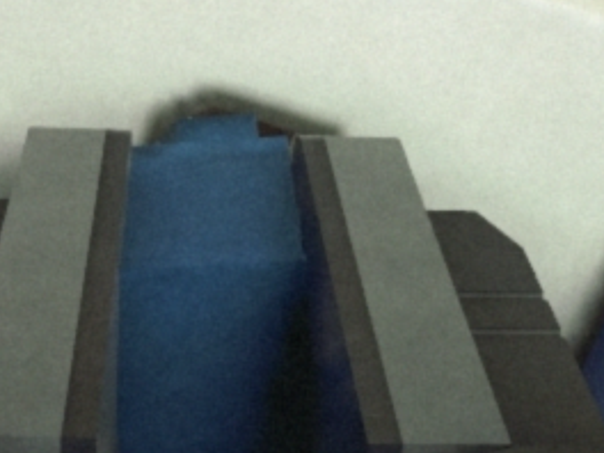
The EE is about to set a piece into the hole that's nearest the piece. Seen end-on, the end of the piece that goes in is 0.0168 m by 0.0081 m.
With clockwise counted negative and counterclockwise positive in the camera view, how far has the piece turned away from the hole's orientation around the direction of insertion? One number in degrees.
+22°

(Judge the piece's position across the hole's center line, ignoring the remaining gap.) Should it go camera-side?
No.
